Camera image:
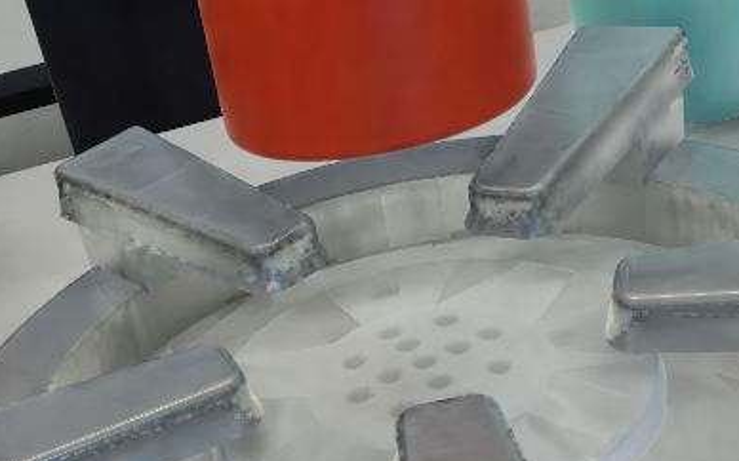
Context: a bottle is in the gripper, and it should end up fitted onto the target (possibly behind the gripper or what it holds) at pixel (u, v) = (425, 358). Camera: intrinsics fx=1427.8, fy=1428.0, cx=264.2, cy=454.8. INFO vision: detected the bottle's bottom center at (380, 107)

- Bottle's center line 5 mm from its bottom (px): (373, 64)
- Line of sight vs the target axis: 57 degrees
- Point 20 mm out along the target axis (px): (401, 215)
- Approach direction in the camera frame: [0.21, 0.79, 0.58]
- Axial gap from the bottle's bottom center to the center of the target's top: 31 mm
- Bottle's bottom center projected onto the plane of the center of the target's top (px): (419, 337)
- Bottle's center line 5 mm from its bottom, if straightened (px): (373, 65)

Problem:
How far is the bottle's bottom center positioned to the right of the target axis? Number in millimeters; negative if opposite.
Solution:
0

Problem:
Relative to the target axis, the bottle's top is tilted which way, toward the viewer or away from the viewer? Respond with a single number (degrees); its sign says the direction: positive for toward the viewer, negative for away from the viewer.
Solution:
-6

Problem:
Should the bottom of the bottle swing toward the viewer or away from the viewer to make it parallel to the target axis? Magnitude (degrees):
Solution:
6 degrees away

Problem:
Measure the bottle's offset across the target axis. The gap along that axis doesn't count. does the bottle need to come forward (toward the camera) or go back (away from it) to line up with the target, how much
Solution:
forward, 5 mm

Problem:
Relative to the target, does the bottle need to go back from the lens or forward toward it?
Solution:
Forward toward the lens, 5 mm.
